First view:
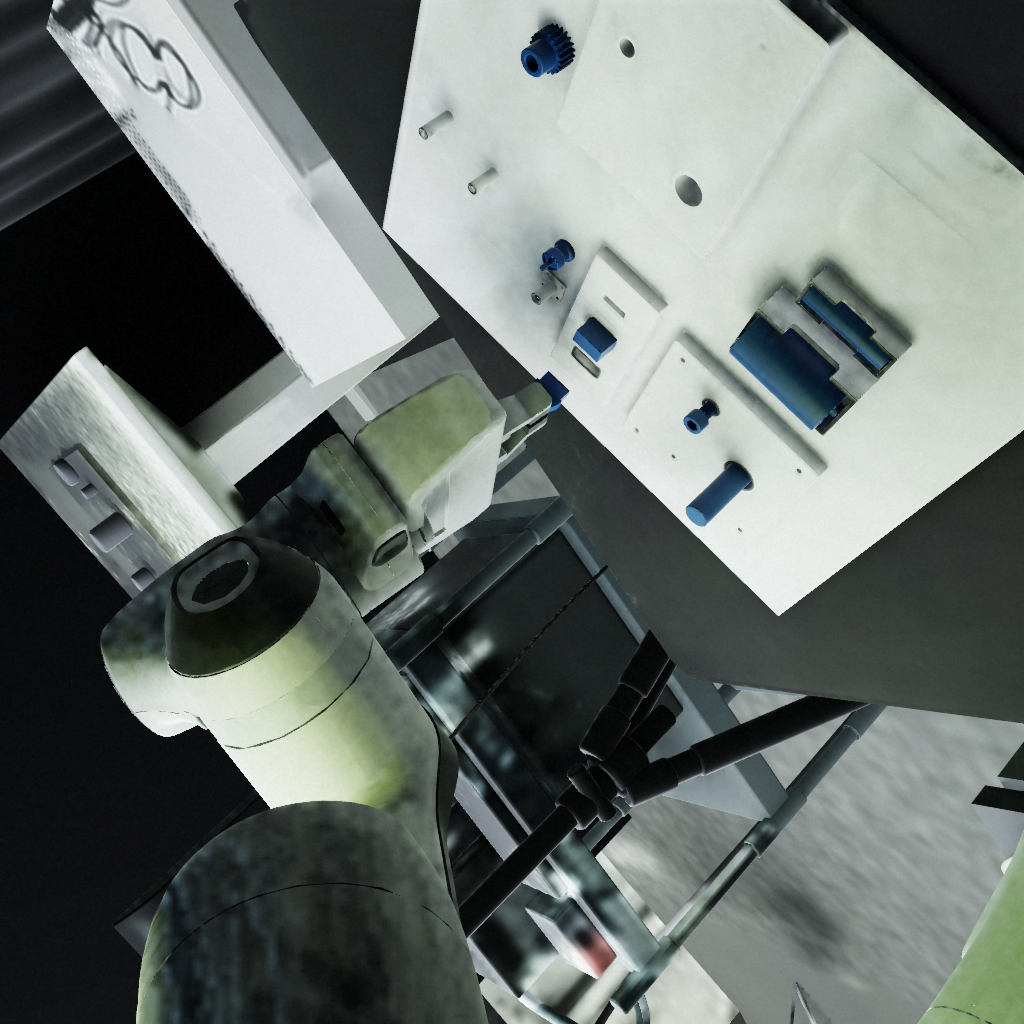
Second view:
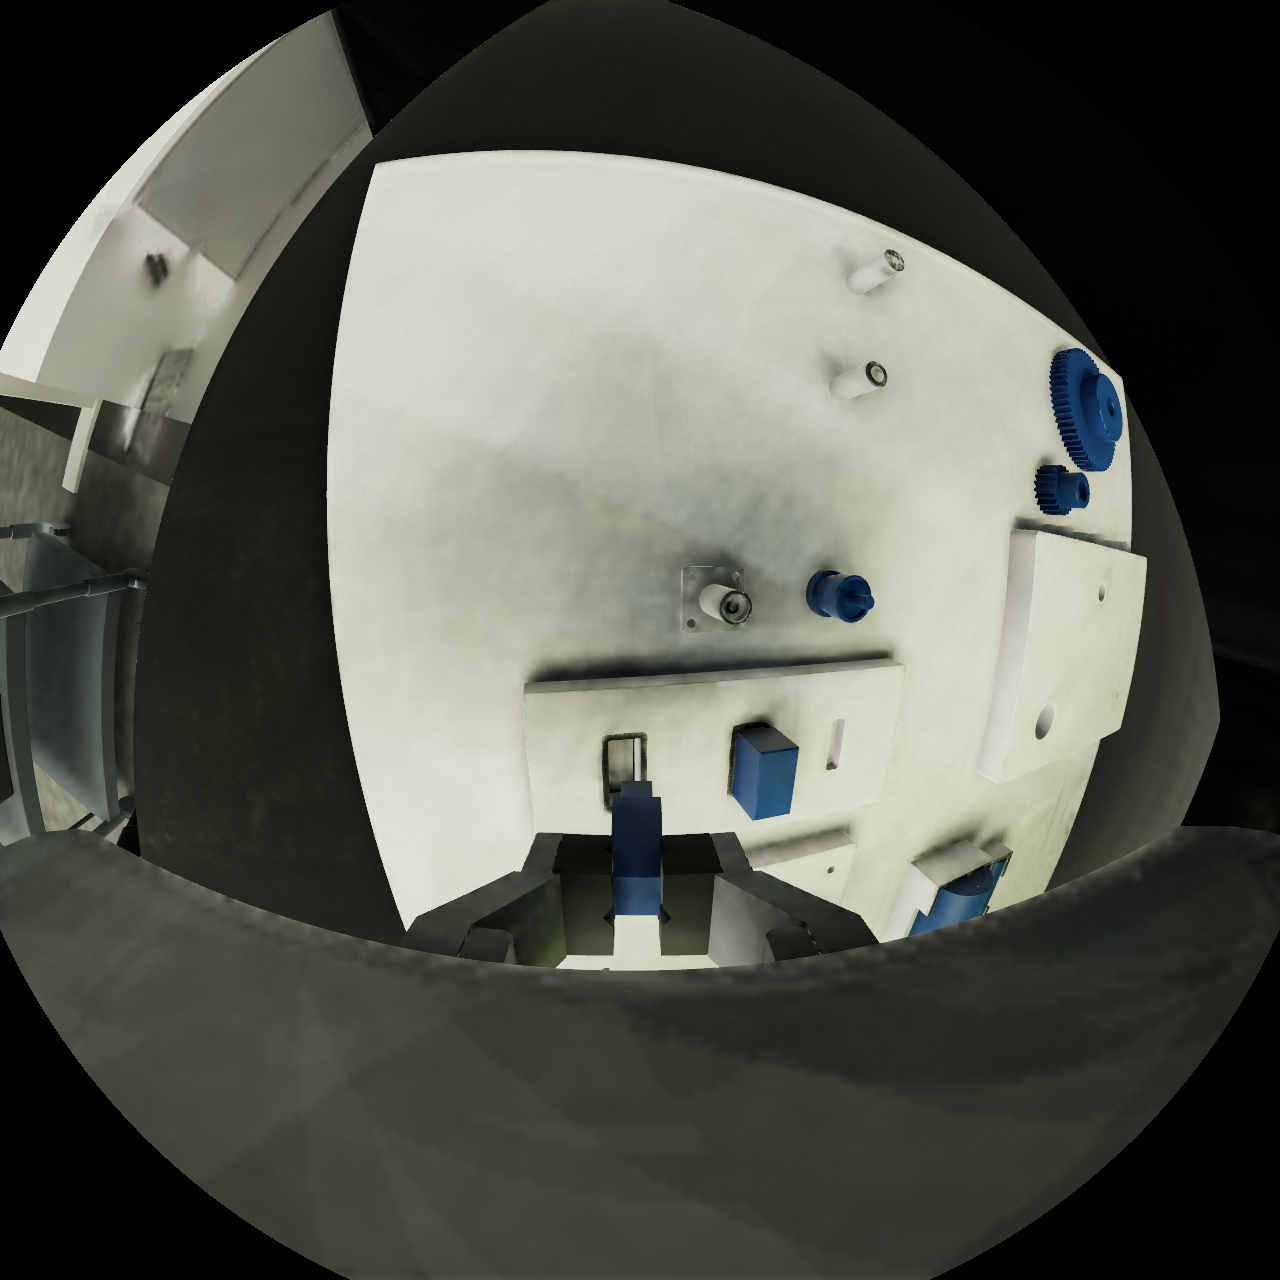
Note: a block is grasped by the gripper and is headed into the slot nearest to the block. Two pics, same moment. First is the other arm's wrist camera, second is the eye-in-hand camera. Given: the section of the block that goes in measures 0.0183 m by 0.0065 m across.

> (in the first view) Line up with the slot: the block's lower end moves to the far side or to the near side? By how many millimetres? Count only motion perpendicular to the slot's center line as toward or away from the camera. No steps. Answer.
Near side, 2.1 mm
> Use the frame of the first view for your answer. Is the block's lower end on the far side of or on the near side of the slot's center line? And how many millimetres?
Far side, 2.1 mm
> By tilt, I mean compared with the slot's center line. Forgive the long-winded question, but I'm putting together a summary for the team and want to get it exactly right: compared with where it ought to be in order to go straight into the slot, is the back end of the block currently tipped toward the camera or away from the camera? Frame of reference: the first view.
Away
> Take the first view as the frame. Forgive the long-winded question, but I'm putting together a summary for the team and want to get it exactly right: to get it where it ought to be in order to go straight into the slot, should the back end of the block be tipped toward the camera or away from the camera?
Toward
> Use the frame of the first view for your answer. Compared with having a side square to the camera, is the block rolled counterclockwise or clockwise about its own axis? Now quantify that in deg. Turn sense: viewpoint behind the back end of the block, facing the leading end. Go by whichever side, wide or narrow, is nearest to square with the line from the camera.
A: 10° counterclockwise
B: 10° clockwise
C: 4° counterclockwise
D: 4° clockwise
A
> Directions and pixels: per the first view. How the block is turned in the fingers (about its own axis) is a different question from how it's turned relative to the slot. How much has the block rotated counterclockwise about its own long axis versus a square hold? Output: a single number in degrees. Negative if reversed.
0
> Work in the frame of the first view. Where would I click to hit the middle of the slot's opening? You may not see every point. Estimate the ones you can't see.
[585, 362]
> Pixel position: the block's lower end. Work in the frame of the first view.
[558, 382]
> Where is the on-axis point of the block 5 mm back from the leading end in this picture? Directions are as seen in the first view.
[553, 387]
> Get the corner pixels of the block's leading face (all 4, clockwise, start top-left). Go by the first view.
[548, 370], [569, 390], [568, 394], [547, 374]
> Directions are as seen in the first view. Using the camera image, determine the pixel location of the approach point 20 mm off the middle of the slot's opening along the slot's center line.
[564, 380]
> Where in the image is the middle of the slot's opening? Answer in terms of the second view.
[625, 774]
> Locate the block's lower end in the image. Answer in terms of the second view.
[636, 815]
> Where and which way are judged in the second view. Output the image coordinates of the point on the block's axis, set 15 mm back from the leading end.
[636, 857]
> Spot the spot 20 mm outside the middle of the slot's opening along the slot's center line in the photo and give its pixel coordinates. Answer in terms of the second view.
[641, 814]
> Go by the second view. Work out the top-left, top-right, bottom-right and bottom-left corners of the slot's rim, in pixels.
[607, 740], [641, 737], [641, 805], [609, 809]
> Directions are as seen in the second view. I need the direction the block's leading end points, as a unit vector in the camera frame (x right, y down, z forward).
[-0.01, -0.23, 0.97]
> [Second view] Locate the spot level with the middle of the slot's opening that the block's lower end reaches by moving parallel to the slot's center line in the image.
[618, 769]
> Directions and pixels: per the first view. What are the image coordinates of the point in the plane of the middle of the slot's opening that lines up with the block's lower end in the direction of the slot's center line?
[583, 361]
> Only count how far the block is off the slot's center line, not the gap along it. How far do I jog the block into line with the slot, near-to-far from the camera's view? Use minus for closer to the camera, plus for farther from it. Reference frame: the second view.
+2.1 mm
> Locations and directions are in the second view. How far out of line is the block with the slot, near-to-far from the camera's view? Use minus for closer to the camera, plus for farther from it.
-2.1 mm
